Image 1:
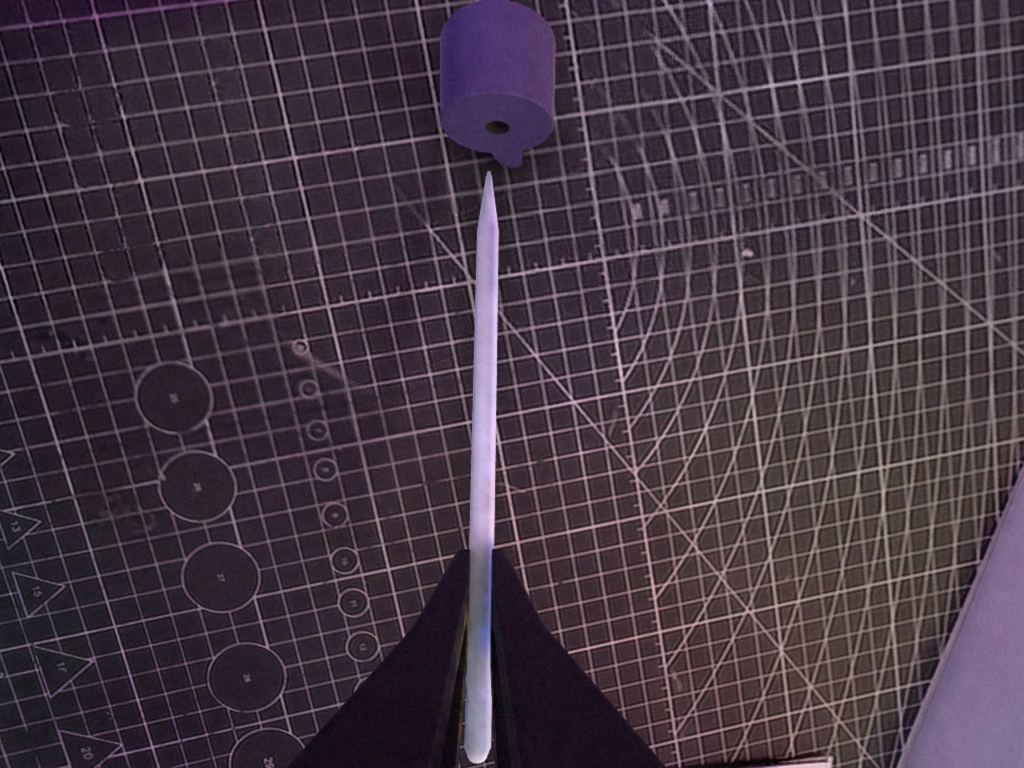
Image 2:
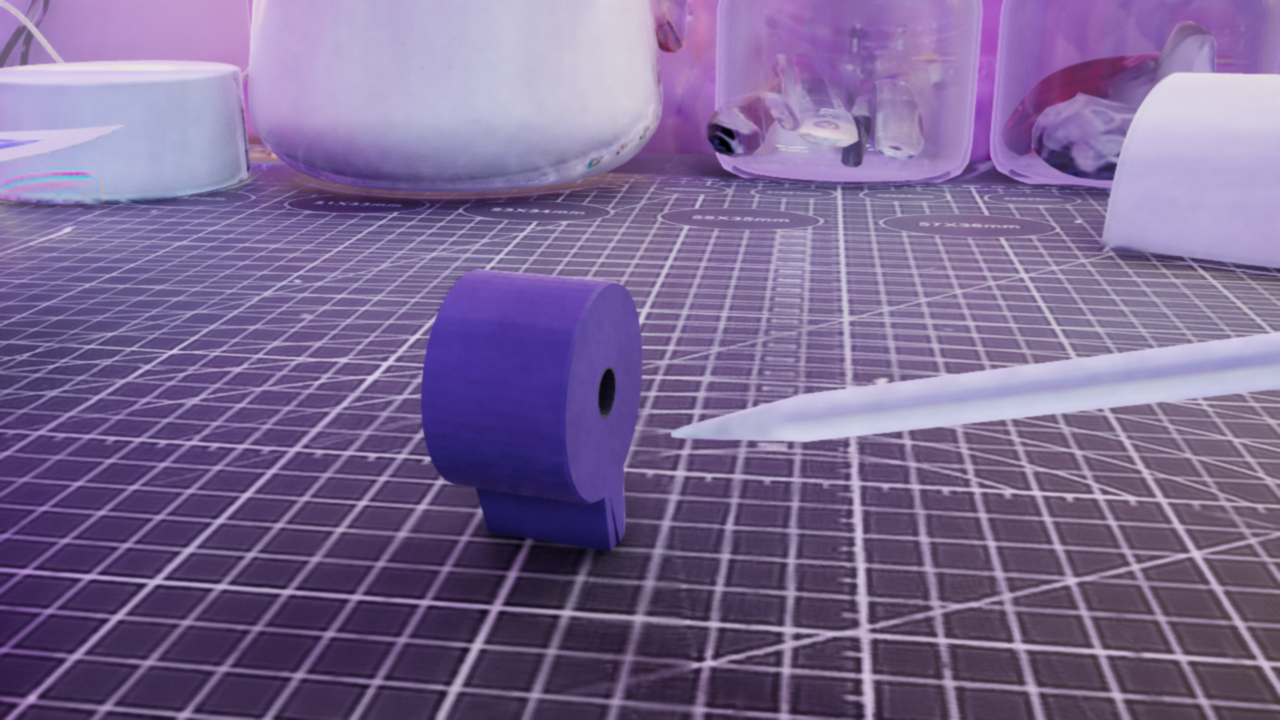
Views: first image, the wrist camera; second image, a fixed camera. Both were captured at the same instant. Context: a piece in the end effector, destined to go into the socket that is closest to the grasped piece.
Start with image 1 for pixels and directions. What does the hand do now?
Tilt the piece's tail end 14° to the far side, pivoting on its leading end. Move the piece 2 mm right and 4 mm to the near side. Then slide it straight in.
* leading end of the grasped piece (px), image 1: x=489, y=172
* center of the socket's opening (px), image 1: x=497, y=127
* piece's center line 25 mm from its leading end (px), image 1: x=487, y=251
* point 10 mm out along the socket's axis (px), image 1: x=497, y=164
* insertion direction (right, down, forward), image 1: [0.01, -0.99, -0.10]
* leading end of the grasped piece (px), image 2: x=672, y=433
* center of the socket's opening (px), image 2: x=607, y=392
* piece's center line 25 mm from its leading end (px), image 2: x=848, y=412
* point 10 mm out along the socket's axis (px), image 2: x=674, y=400
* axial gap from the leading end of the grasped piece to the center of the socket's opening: 10 mm
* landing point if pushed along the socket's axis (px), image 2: x=601, y=425
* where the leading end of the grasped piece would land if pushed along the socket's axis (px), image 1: x=489, y=134
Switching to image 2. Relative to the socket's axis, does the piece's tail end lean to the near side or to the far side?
near side
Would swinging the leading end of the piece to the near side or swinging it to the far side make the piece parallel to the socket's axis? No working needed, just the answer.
near side
